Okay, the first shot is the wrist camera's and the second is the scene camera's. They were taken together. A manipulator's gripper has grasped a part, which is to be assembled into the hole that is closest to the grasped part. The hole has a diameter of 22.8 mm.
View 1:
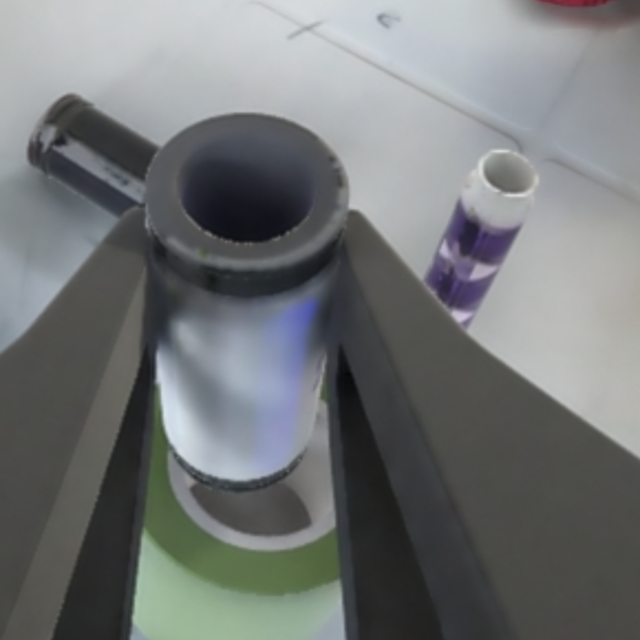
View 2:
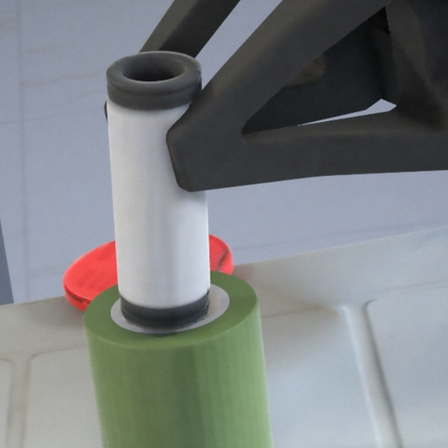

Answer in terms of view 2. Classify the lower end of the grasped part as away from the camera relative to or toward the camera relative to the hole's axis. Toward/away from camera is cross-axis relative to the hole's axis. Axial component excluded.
Toward
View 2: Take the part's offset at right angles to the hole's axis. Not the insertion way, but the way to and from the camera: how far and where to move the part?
5.5 mm farther from the camera
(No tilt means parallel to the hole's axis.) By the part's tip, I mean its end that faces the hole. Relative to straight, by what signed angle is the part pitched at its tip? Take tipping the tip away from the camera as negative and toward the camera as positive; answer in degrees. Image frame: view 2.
-4°
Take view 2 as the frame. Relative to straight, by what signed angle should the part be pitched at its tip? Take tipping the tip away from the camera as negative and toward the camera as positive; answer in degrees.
+4°
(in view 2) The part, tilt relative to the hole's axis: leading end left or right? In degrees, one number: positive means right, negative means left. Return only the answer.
-4
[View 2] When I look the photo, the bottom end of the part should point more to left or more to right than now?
right
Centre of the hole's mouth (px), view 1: (265, 463)
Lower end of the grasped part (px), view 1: (238, 430)
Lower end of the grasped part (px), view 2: (165, 309)
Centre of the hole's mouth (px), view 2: (169, 306)
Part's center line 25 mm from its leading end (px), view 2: (160, 207)
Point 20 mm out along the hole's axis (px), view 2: (159, 224)
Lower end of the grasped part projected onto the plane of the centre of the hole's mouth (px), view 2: (166, 317)
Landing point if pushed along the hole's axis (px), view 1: (237, 436)
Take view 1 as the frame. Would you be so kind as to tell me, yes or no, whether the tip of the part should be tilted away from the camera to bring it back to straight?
No
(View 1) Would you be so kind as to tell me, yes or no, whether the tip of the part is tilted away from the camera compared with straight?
Yes
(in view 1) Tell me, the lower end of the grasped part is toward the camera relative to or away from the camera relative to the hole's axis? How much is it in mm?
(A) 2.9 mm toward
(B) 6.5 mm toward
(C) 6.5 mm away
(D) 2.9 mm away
D
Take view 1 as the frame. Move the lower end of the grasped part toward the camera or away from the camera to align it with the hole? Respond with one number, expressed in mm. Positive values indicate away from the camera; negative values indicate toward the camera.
-2.9
